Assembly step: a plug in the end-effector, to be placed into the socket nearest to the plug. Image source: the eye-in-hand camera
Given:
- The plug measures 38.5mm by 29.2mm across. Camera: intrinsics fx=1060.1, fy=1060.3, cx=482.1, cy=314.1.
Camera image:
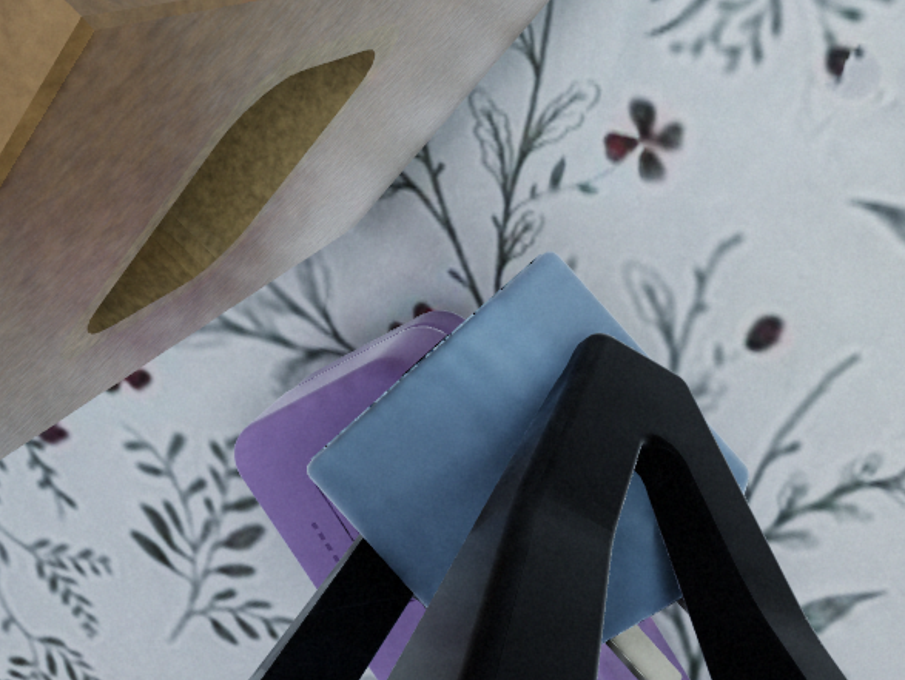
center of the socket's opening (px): (234, 192)
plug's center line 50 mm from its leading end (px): (685, 646)
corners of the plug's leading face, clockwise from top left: (281, 482), (472, 311), (563, 231), (390, 386)
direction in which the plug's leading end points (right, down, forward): [-0.67, -0.75, 0.00]
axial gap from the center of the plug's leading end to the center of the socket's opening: 27 mm
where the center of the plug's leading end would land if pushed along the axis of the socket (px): (270, 204)

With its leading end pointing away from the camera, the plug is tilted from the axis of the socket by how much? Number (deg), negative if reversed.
1

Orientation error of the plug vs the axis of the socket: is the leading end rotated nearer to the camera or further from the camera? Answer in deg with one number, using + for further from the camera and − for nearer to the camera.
1

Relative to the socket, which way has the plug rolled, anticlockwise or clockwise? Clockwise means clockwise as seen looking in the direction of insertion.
anticlockwise

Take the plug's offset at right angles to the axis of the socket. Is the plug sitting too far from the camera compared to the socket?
Yes

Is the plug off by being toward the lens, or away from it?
Away from the lens, 19 mm.

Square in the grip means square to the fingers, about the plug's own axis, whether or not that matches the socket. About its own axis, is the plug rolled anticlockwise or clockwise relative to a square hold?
clockwise

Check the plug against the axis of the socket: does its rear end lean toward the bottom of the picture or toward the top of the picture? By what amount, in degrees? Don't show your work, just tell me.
down, 4°

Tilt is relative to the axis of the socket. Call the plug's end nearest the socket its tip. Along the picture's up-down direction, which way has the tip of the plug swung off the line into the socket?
Upward
